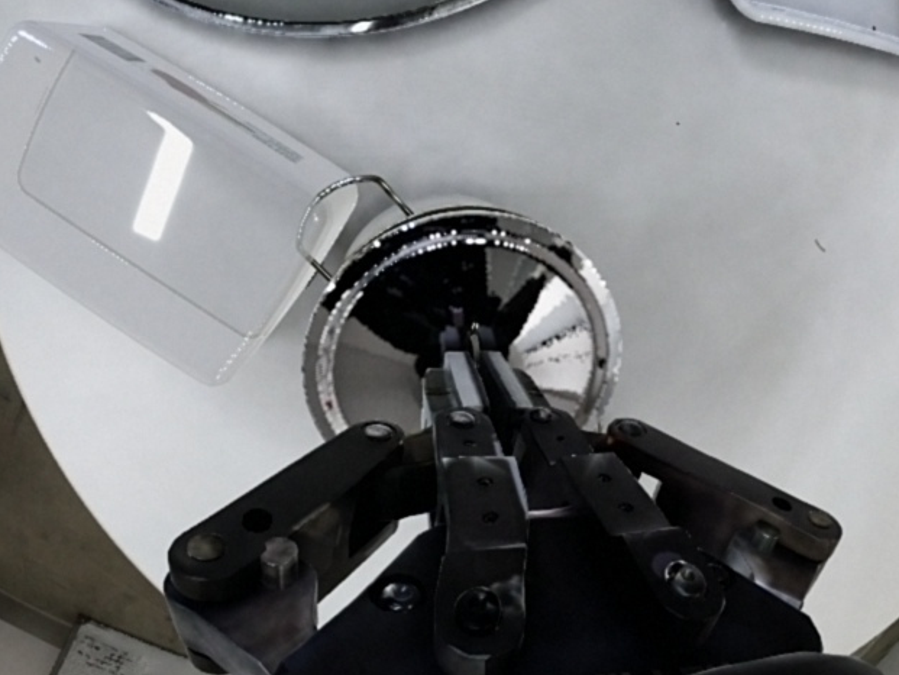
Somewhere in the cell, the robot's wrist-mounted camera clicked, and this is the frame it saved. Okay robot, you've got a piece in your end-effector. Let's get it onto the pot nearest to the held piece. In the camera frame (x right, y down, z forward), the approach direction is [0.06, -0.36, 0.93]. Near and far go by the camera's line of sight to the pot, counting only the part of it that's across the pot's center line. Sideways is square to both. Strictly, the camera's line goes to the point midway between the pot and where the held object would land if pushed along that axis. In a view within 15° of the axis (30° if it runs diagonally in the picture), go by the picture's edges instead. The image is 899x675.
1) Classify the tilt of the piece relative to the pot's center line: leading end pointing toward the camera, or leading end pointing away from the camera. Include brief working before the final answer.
If it were straight, the piece would be seen about 26° from end-on
It's seen about 30° from end-on
Its tail end leans 30 - 26 = 4° away from the camera, so its leading end points toward the camera
Answer: toward
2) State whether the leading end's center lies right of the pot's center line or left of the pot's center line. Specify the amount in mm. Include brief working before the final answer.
Leading end at (466, 372), pot at (464, 362)
Gap along the axis ≈ 5.8 mm
Pushed straight on, it lands at (463, 364)
Its miss has a component of 1.0 px left
Scale that way ≈ 3.17 px/mm
Offset = 1.0 / 3.17 = 0.3 mm
Answer: left, 0.3 mm
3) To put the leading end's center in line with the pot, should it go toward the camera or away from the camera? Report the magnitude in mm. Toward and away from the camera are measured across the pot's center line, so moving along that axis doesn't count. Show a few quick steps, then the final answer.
Leading end at (466, 372), pot at (464, 362)
Gap along the axis ≈ 5.8 mm
Pushed straight on, it lands at (463, 364)
Its miss has a component of 1.8 px away from the camera
Scale that way ≈ 2.88 px/mm
Offset = 1.8 / 2.88 = 0.6 mm
Answer: toward, 0.6 mm
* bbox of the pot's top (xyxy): [308, 206, 611, 489]
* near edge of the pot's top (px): (413, 213)
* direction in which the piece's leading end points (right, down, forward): [0.04, -0.42, 0.91]
